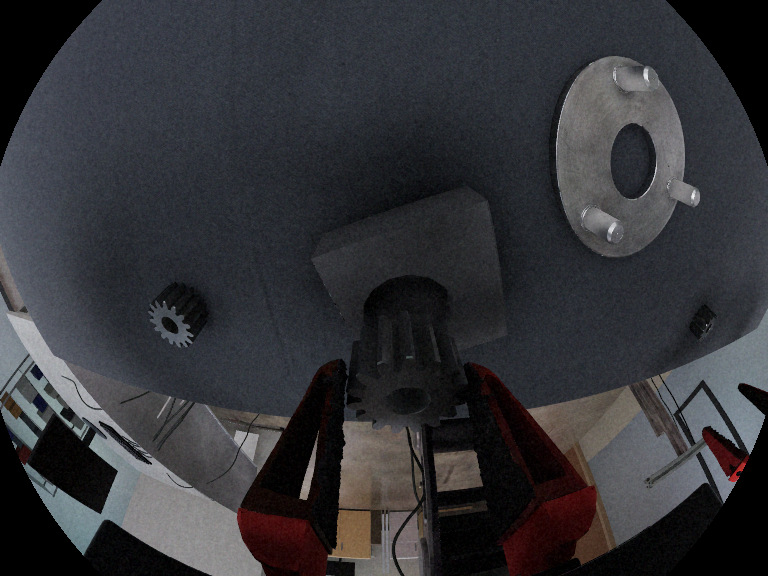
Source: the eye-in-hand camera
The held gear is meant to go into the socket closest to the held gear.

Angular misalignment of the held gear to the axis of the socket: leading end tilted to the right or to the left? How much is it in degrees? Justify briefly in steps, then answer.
Leading end at (403, 353)
20 mm back along its center line: (406, 390)
If it were straight, that would be at (407, 392)
The difference has a component of 0.0 px to the right
At about 2.82 px/mm, that's 0.0 / 2.82 = 0.0 mm
Its back end leans asin(0.0 / 20) = 0° that way
So: 0 degrees
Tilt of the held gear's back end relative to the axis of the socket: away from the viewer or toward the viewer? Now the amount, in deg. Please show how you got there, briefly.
If it were straight, the held gear would be seen about 46° from end-on
It's seen about 42° from end-on
Its back end leans 46 - 42 = 4° toward the viewer, so its leading end points away from the viewer
So: Toward, 4 degrees
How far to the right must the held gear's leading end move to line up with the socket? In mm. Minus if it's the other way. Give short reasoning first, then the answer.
Leading end at (403, 353), socket at (408, 315)
Gap along the axis ≈ 30.5 mm
Pushed straight in, it lands at (399, 309)
Its miss has a component of 8.3 px to the left
Scale that way ≈ 2.01 px/mm
Offset = 8.3 / 2.01 = 4.1 mm
So: 4.1
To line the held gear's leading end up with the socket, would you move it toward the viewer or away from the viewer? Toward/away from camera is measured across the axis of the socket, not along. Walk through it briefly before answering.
Leading end at (403, 353), socket at (408, 315)
Gap along the axis ≈ 30.5 mm
Pushed straight in, it lands at (399, 309)
Its miss has a component of 6.5 px toward the viewer
Scale that way ≈ 1.6 px/mm
Offset = 6.5 / 1.6 = 4.1 mm
So: Away
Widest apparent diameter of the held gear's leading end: 103 px
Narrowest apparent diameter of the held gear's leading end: 77 px
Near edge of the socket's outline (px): (404, 275)
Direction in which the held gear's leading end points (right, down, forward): [0.00, -0.47, 0.88]
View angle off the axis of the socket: 38 degrees
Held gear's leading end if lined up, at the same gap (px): (414, 359)
